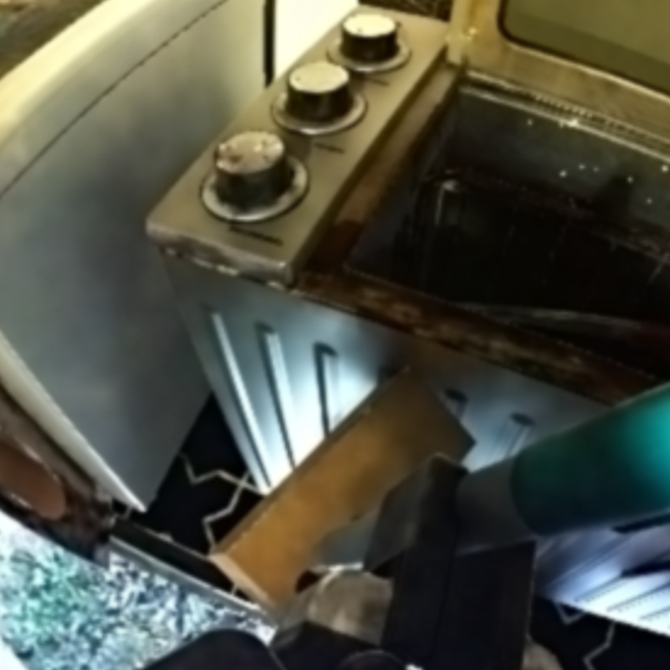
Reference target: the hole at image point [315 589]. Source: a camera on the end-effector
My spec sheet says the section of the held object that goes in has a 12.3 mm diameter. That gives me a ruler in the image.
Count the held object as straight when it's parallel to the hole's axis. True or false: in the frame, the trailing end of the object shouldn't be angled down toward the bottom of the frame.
False
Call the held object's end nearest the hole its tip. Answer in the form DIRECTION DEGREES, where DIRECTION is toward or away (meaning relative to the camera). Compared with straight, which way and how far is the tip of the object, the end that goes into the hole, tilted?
away 2
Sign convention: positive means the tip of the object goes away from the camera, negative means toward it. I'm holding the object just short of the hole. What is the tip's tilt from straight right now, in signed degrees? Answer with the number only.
2
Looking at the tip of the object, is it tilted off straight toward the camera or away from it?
Away
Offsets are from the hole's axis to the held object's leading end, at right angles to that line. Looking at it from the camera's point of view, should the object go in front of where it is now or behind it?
behind
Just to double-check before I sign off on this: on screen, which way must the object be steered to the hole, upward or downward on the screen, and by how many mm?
Downward, 11.0 mm
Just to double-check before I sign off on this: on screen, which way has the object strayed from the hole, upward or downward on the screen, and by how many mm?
Upward, 11.0 mm
